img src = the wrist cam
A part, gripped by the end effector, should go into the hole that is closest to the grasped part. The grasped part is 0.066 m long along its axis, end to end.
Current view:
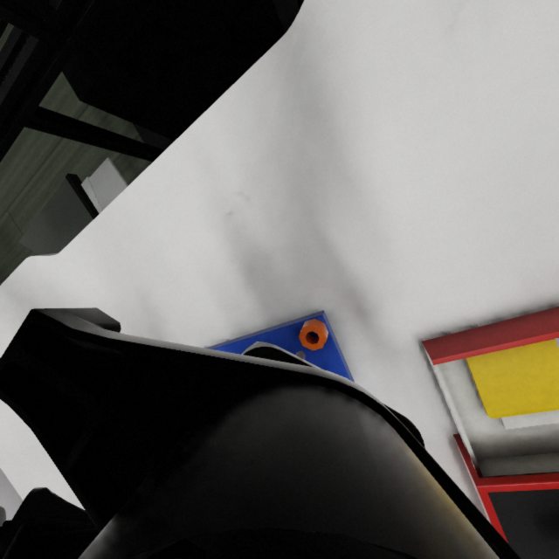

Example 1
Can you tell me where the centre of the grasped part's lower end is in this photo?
(301, 352)
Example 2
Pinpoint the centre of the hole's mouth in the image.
(312, 337)
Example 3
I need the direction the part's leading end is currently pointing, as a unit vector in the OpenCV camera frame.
[0.24, -0.24, 0.94]
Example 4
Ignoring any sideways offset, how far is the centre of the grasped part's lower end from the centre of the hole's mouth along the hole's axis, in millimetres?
10.8 mm
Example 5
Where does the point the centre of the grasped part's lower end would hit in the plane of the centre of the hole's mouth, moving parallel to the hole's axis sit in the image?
(304, 345)
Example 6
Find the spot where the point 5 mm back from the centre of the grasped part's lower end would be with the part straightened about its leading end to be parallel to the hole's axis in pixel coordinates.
(299, 356)
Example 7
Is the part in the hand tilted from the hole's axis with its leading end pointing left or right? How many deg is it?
Hard to tell from this view: somewhere between 18° left and 14° right. I'd look again from closer, or from another side.
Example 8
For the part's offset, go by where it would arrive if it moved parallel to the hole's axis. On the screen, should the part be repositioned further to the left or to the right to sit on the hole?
It should be repositioned further to the right.
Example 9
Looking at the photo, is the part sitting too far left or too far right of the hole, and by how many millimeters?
Too far left, 3.6 mm
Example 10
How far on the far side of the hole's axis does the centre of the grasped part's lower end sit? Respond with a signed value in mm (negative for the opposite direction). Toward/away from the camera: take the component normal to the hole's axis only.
9.0
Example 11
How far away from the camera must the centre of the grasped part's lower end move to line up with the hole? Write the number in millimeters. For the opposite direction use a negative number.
-9.0
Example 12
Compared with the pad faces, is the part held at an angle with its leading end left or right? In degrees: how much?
Hard to tell from this view: somewhere between 22° left and 9° right. A closer look or another angle would help.
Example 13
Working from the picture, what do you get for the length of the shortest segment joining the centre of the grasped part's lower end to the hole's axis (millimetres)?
9.7 mm
